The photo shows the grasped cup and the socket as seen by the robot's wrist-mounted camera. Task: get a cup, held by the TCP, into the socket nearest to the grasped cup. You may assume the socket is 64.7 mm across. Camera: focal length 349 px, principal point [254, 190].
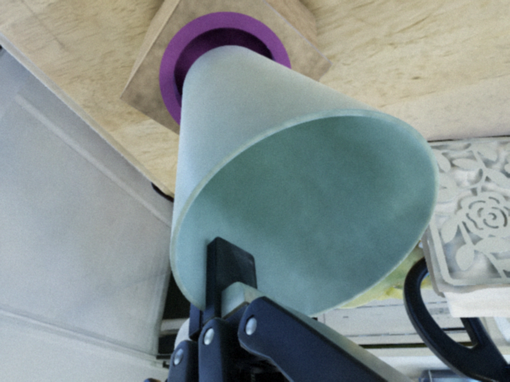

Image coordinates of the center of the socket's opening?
[227, 84]

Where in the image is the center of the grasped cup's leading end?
[229, 93]

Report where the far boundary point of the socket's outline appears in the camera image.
[238, 131]

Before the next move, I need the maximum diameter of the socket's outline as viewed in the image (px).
106 px

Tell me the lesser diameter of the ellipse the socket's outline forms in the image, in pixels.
105 px

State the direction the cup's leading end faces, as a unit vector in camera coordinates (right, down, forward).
[-0.27, -0.58, 0.77]

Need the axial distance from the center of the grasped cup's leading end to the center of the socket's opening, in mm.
5.2 mm

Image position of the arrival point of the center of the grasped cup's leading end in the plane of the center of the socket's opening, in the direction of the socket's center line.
[228, 90]

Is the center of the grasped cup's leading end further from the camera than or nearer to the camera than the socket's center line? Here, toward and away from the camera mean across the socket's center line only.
Further

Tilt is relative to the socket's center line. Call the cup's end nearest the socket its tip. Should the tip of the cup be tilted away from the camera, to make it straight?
Yes

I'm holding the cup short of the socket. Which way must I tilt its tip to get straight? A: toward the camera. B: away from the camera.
B

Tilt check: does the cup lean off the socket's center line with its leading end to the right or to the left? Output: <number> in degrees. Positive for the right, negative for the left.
-7

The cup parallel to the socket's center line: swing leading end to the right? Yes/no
Yes
